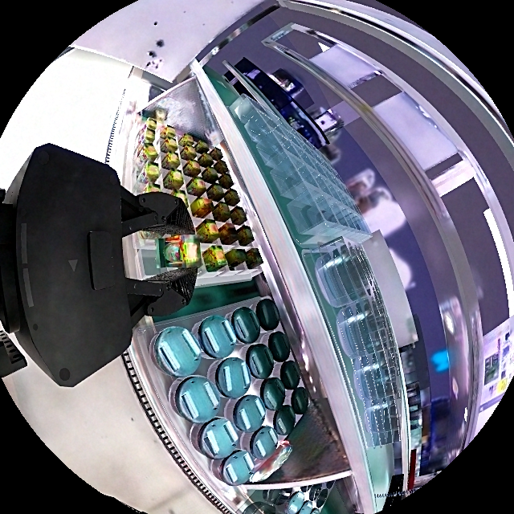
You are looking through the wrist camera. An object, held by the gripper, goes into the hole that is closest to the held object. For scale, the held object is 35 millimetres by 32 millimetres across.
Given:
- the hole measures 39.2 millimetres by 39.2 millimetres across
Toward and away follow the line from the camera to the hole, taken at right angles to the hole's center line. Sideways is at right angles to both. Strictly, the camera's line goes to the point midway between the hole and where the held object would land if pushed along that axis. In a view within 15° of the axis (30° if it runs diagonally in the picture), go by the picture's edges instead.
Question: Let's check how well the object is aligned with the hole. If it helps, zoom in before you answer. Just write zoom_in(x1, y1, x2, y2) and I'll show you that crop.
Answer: zoom_in(110, 210, 210, 310)
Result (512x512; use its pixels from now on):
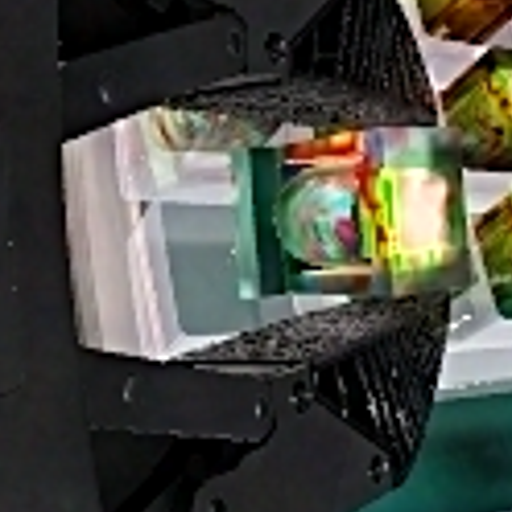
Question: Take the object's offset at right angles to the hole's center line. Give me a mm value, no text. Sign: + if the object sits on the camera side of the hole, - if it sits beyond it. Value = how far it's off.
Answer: -3.2
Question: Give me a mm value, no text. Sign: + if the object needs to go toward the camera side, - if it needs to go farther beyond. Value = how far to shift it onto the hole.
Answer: 3.2
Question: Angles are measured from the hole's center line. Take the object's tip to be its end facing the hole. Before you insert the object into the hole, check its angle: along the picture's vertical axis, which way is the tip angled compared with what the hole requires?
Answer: Up
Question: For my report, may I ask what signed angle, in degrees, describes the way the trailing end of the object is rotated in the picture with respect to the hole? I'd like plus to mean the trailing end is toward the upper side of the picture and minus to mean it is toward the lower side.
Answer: -20°
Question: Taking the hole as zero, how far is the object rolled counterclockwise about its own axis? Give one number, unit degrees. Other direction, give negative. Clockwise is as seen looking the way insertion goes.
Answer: 7
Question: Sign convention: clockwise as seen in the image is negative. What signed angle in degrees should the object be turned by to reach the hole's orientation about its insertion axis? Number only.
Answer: -7
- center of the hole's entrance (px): (241, 255)
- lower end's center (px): (289, 218)
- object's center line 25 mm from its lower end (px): (348, 213)
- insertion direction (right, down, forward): [-0.74, 0.42, 0.53]
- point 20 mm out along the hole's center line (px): (274, 220)
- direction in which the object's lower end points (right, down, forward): [-0.84, 0.02, 0.53]
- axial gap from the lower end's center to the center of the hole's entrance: 0.0205 m
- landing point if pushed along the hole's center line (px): (254, 254)
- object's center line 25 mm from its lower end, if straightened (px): (338, 167)
